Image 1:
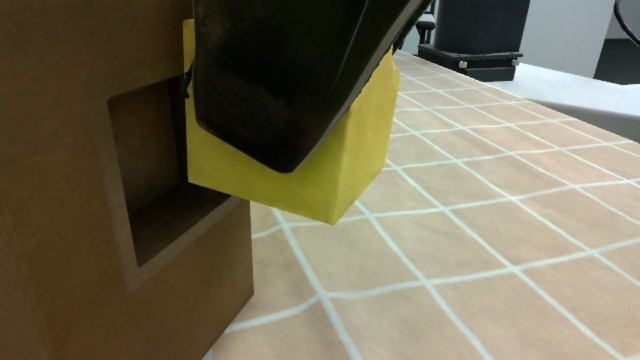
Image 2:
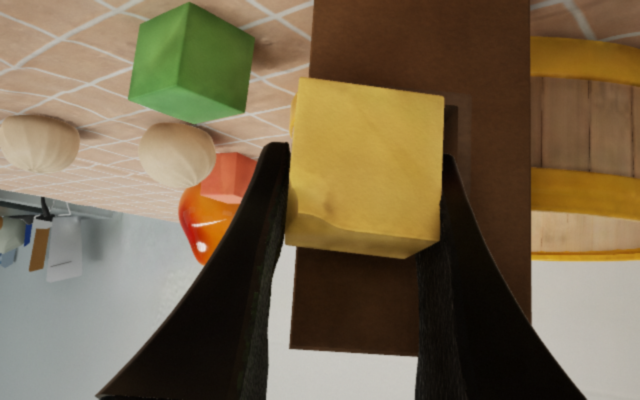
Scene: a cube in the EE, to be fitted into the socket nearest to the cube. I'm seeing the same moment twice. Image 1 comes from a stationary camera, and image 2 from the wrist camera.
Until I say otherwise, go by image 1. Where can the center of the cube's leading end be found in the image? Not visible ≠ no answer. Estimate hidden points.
(231, 91)
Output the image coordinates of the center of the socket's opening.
(183, 158)
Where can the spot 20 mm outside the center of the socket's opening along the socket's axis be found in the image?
(262, 175)
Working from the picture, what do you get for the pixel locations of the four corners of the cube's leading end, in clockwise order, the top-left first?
(181, 19), (271, 7), (265, 138), (186, 185)
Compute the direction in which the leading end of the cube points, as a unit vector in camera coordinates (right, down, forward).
[-0.91, -0.27, 0.32]
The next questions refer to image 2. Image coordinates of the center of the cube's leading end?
(349, 193)
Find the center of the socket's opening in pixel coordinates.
(396, 158)
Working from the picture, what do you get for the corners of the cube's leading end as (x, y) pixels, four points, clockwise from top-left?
(296, 129), (410, 142), (405, 259), (284, 247)
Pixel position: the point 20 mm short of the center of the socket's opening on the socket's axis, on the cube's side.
(411, 139)
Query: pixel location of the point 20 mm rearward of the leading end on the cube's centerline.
(360, 173)
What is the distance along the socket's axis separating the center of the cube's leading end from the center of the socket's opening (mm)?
4.6
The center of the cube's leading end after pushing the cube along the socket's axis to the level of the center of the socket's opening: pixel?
(347, 195)
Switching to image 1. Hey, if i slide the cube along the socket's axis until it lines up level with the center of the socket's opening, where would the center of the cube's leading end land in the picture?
(214, 88)
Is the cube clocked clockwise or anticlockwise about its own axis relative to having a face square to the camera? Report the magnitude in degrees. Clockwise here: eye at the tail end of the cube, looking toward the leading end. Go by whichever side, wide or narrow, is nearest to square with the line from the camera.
20° anticlockwise
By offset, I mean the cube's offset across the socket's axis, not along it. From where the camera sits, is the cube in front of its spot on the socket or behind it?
behind
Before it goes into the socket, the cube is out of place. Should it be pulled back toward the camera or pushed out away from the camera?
Pulled back
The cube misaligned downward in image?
No
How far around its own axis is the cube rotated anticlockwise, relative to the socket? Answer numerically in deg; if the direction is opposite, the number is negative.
-1
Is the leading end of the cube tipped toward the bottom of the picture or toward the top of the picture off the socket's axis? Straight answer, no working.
Up
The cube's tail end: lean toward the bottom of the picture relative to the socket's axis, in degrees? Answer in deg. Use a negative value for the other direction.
+4
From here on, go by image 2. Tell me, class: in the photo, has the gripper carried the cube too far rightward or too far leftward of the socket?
It has carried it too far leftward.
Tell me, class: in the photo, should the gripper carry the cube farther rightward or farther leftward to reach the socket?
It should carry it farther rightward.
